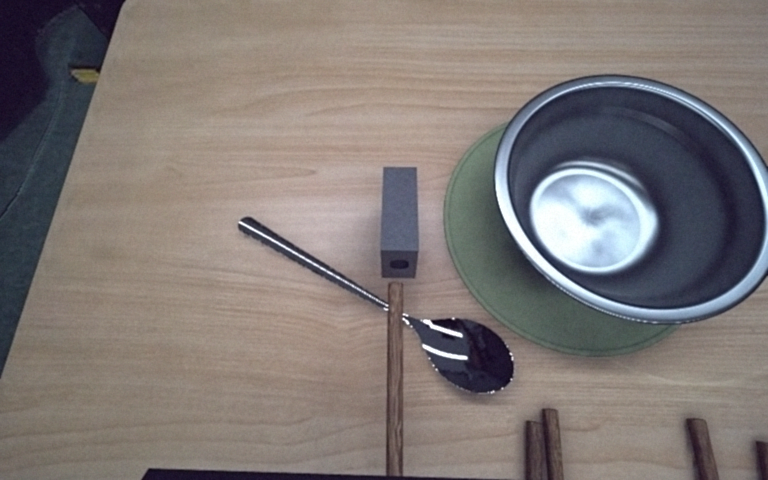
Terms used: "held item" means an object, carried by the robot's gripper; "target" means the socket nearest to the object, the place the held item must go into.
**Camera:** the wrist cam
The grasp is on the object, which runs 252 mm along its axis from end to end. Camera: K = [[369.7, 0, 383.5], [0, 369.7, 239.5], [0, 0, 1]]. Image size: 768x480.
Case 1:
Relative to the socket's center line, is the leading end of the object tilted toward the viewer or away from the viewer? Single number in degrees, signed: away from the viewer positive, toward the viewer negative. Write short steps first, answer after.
If it were straight, the object would be seen about 64° from end-on
It's seen about 70° from end-on
Its back end leans 70 - 64 = 6° away from the viewer, so its leading end points toward the viewer
Final answer: -6
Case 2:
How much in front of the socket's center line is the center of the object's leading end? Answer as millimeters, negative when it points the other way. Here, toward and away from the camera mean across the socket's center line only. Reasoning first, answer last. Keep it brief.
Leading end at [395, 283], socket at [399, 264]
Gap along the axis ≈ 10.5 mm
Pushed straight in, it lands at [395, 264]
Its miss has a component of 0.2 px toward the viewer
Scale that way ≈ 0.97 px/mm
Offset = 0.2 / 0.97 = 0.2 mm
Final answer: 0.2
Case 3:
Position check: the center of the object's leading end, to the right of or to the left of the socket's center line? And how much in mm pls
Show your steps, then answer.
Leading end at [395, 283], socket at [399, 264]
Gap along the axis ≈ 10.5 mm
Pushed straight in, it lands at [395, 264]
Its miss has a component of 3.5 px to the left
Scale that way ≈ 2.03 px/mm
Offset = 3.5 / 2.03 = 1.7 mm
Final answer: left, 1.7 mm
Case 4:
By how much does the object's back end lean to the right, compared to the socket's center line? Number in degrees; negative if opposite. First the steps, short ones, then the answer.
Leading end at [395, 283]
50 mm back along its center line: [394, 396]
If it were straight, that would be at [394, 395]
The difference has a component of 0.6 px to the right
At about 2.43 px/mm, that's 0.6 / 2.43 = 0.2 mm
Its back end leans asin(0.2 / 50) = 0° that way
Final answer: 0
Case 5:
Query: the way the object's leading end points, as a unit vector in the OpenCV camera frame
[0.02, -0.89, 0.45]
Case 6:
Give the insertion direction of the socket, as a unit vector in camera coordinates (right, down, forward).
[0.03, -0.84, 0.54]
